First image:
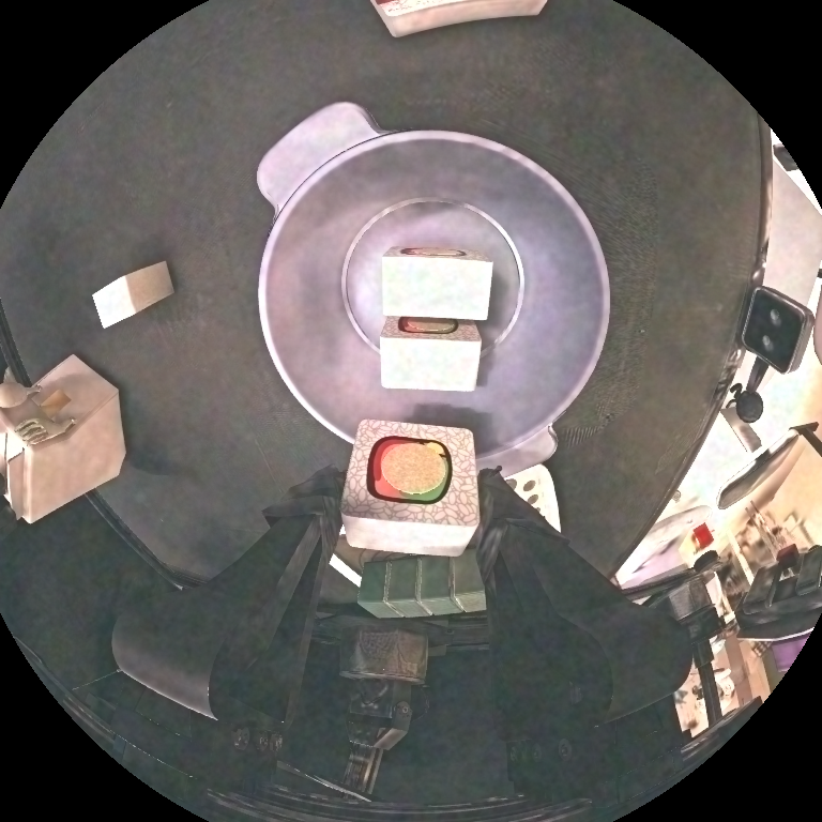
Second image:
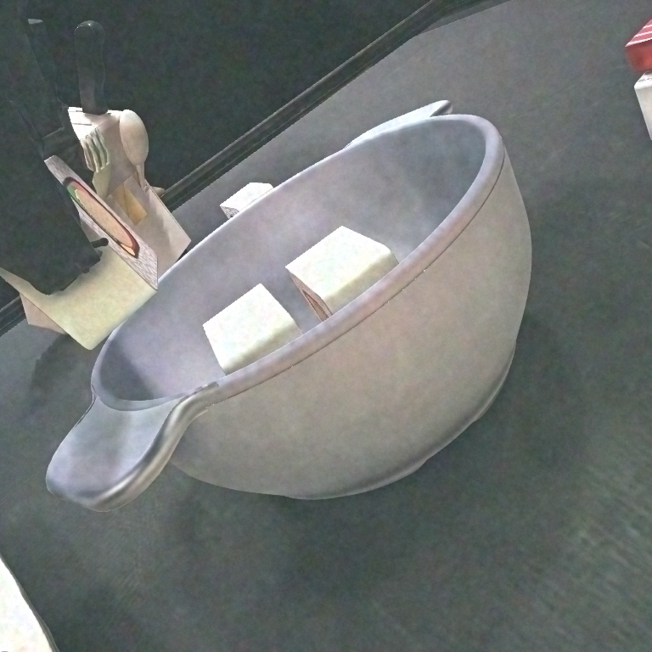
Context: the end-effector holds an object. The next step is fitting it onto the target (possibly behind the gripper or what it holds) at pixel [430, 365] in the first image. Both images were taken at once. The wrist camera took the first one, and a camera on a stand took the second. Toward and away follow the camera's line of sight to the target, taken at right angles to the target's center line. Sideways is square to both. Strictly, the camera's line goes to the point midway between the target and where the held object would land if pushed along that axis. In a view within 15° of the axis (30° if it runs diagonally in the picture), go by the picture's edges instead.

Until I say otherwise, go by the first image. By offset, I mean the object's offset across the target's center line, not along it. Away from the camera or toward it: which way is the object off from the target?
away
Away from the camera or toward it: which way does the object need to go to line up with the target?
toward
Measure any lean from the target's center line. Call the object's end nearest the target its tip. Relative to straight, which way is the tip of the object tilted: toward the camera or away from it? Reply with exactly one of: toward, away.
toward
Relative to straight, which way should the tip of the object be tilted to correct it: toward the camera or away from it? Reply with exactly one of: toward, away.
away
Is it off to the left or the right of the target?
left
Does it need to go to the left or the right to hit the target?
right
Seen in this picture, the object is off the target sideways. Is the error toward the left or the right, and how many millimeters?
Toward the left, 4 mm
